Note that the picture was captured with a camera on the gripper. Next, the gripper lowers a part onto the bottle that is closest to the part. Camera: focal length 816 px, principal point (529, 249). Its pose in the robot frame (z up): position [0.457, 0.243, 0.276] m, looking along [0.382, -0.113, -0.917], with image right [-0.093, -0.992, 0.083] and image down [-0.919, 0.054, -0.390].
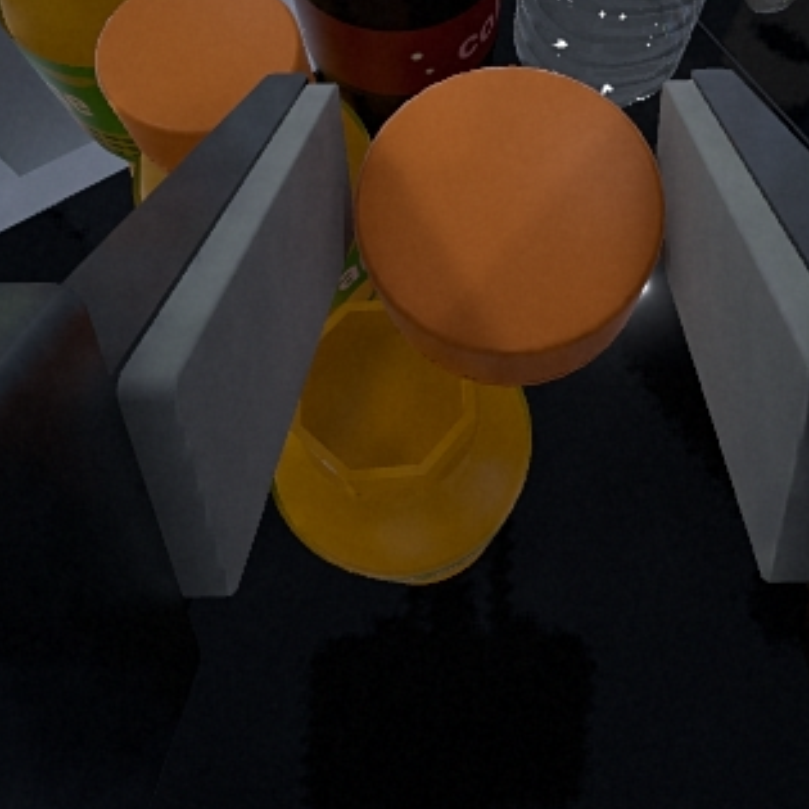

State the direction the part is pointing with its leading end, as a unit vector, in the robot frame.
[0.07, -0.07, -0.99]
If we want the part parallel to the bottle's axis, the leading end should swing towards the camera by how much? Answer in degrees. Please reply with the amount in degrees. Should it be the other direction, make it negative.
4
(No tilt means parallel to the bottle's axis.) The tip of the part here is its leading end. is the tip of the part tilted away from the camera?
yes
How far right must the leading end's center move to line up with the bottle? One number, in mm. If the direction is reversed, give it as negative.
-17.2
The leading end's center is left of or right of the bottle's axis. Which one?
right
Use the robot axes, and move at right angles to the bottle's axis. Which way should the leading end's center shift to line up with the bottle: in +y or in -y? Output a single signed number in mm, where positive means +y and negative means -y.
17.3
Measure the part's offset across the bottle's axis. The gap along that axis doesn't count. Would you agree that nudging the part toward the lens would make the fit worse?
No
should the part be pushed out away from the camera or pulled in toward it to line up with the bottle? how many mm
pulled in toward the camera, 9.9 mm
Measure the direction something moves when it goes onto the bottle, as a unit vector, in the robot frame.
[0.00, 0.00, -1.00]
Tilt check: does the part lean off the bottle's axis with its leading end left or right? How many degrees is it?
4° right
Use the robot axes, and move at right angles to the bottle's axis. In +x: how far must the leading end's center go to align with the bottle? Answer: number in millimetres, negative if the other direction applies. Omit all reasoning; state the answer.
-9.8
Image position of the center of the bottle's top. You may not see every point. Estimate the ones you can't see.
(382, 385)
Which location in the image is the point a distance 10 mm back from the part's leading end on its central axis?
(510, 225)
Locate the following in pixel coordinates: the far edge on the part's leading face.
(500, 133)
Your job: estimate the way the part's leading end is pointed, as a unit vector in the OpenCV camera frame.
[-0.02, 0.32, 0.95]
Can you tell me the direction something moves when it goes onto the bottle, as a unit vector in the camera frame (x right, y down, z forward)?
[-0.08, 0.39, 0.92]
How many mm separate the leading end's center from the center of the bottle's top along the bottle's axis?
Can't tell exactly from nearly end-on: probably 12 to 25 mm. A side view would help.
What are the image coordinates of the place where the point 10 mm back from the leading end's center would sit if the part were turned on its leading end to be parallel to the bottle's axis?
(516, 219)
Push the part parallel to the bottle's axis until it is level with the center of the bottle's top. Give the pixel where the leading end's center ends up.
(501, 311)
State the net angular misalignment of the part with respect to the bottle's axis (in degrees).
6
